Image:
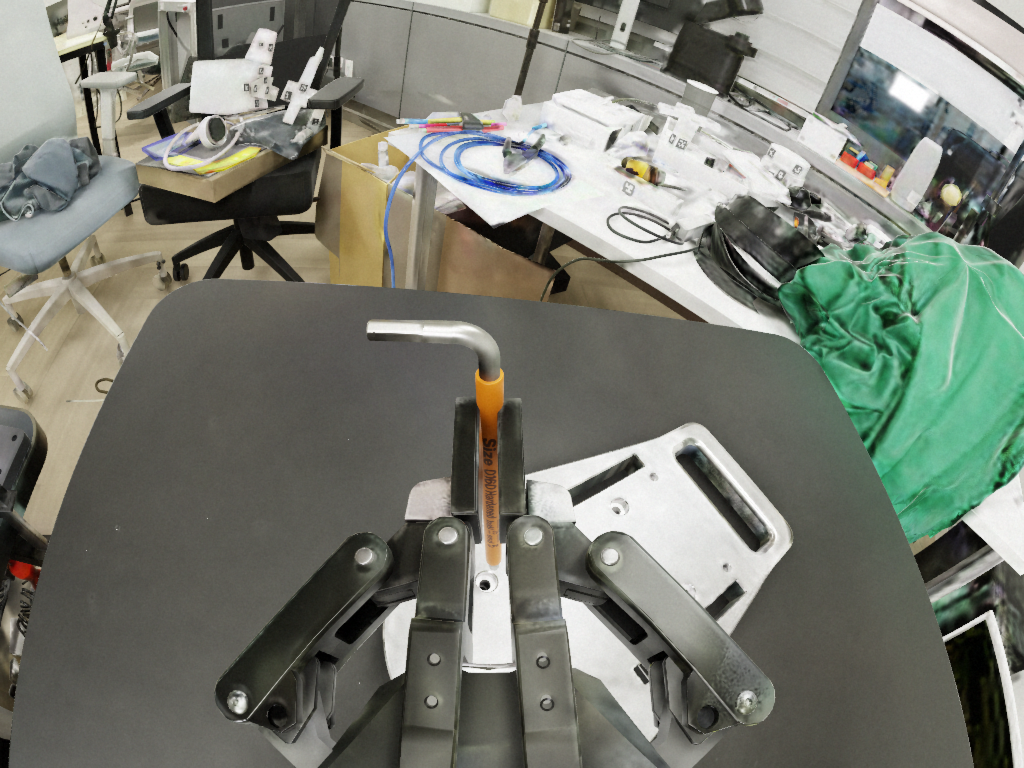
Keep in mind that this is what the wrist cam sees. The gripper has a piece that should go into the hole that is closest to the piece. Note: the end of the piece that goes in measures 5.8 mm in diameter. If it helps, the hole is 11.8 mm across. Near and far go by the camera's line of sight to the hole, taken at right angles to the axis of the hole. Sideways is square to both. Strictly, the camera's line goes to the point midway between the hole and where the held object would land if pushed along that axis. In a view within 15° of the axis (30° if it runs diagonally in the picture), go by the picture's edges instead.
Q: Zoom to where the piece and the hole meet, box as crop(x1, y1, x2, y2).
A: crop(440, 520, 540, 620)
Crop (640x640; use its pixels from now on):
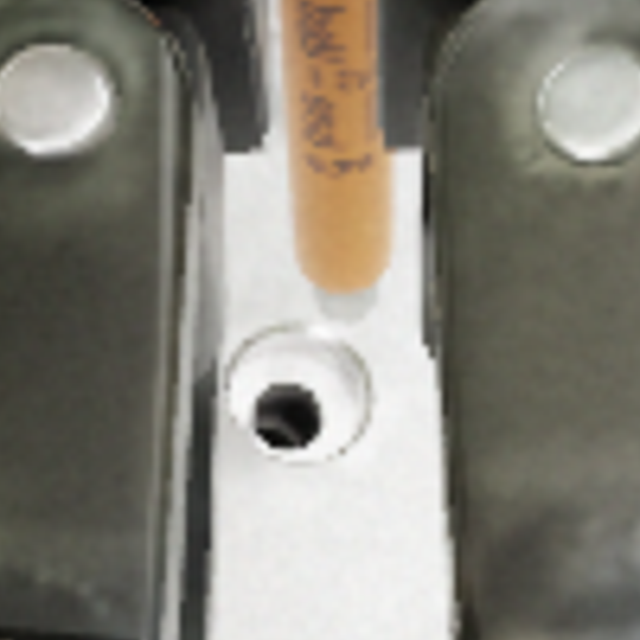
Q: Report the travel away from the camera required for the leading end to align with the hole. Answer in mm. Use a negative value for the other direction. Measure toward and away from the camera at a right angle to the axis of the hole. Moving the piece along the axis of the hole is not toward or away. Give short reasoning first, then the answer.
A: Leading end at (345, 300), hole at (299, 393)
Gap along the axis ≈ 22.4 mm
Pushed straight in, it lands at (301, 389)
Its miss has a component of 4.4 px away from the camera
Scale that way ≈ 10.8 px/mm
Offset = 4.4 / 10.8 = 0.4 mm
Answer: -0.4
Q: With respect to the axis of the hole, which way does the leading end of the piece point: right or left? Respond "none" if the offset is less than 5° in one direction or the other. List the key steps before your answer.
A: Leading end at (345, 300)
50 mm back along its center line: (335, 28)
If it were straight, that would be at (472, 39)
The difference has a component of 127.5 px left
At about 15.36 px/mm, that's 127.5 / 15.36 = 8.3 mm
Its back end leans asin(8.3 / 50) = 10° that way, so its leading end points right
Answer: Right
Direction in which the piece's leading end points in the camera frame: [-0.02, 0.67, 0.74]
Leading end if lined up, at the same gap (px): (343, 305)
